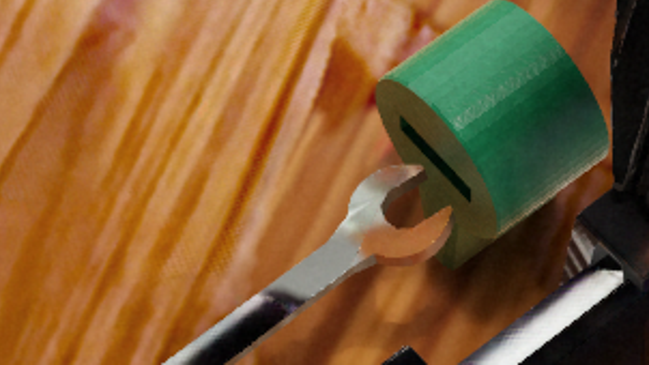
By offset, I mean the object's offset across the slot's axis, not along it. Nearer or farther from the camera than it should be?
farther
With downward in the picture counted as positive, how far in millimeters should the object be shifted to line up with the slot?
-4.3 mm
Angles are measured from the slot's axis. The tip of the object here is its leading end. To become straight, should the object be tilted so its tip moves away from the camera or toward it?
It should be tilted so its tip moves away from the camera.
